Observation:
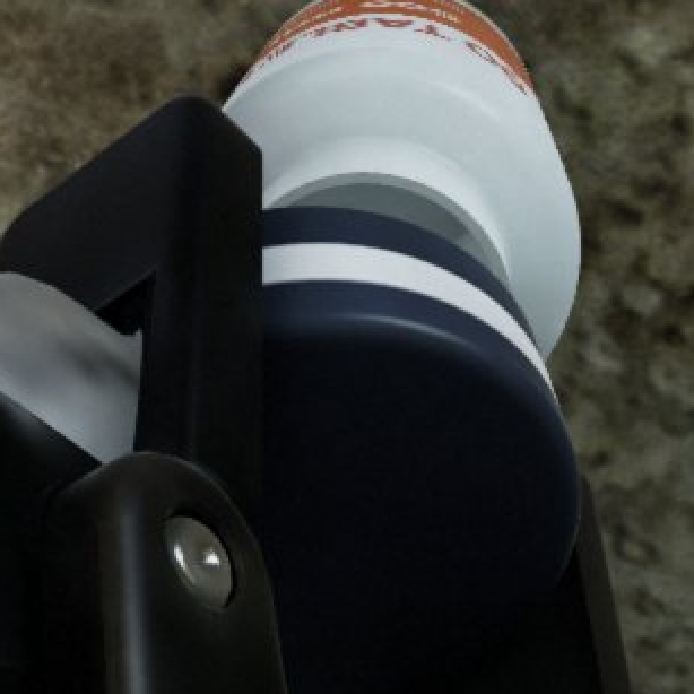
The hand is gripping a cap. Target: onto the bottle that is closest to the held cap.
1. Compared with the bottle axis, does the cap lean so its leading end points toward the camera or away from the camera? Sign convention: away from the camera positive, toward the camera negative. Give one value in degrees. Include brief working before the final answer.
If it were straight, the cap would be seen about 23° from end-on
It's seen about 40° from end-on
Its tail end leans 40 - 23 = 17° away from the camera, so its leading end points toward the camera
Final answer: -17

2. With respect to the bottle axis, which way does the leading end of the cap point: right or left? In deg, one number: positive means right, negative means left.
-12

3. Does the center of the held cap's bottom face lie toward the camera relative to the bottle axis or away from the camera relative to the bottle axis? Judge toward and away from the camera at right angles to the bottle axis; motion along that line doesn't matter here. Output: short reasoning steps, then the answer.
Leading end at (294, 413), bottle at (364, 314)
Gap along the axis ≈ 41.9 mm
Pushed straight on, it lands at (328, 261)
Its miss has a component of 46.2 px toward the camera
Scale that way ≈ 8.87 px/mm
Offset = 46.2 / 8.87 = 5.2 mm
Final answer: Toward

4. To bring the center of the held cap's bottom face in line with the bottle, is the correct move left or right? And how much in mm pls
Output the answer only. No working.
Right, 4.8 mm

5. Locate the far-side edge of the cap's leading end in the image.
(253, 589)

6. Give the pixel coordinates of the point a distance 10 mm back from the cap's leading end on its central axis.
(306, 500)

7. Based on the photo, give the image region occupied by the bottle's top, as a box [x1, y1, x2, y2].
[219, 172, 512, 449]

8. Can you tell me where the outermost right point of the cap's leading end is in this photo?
(536, 422)

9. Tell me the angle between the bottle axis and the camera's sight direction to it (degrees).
19°

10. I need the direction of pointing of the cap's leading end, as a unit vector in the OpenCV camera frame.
[-0.07, -0.53, 0.84]

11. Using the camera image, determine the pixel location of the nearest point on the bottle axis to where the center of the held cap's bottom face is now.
(344, 482)
